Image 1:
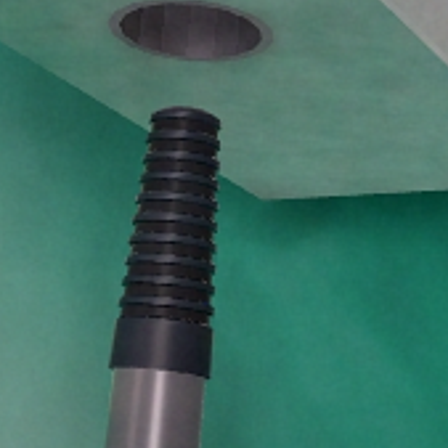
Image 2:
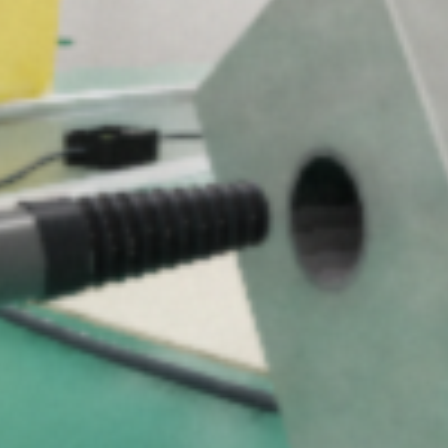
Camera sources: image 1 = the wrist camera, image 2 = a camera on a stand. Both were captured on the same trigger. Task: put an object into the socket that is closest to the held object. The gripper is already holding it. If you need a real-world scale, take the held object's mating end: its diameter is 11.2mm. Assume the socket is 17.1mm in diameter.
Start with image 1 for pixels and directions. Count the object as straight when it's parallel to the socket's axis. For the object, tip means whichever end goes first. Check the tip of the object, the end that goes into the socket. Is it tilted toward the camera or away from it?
Toward the camera

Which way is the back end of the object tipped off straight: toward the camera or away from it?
The back end is tipped away from the camera.

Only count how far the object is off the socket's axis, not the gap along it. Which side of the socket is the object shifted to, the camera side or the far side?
The camera side, 2.0 mm.
